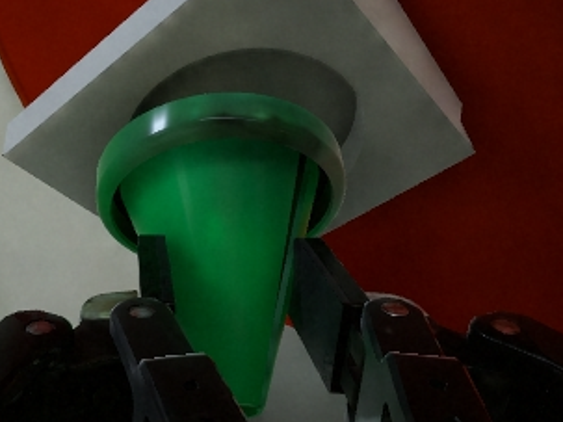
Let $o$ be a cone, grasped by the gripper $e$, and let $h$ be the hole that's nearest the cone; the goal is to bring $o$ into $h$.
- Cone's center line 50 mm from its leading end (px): x=232, y=337
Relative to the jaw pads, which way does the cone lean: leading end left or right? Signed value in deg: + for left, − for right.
-0.3
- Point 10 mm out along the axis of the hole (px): x=247, y=173
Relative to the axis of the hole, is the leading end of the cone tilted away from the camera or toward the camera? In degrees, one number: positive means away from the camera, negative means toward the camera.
-6.5
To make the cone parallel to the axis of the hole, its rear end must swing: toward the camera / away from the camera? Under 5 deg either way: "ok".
Toward
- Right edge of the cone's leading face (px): x=340, y=162
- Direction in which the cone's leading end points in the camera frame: [-0.02, -0.83, 0.56]
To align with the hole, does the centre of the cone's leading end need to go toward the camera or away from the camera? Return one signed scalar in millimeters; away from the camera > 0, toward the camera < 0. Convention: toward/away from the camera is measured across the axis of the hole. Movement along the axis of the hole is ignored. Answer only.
-0.3
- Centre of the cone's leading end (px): x=217, y=178
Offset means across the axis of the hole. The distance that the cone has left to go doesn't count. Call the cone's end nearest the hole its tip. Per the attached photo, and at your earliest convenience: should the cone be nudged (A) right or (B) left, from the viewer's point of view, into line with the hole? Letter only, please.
A
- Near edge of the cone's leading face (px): x=201, y=93
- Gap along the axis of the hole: 9.6 mm
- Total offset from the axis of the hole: 8.7 mm
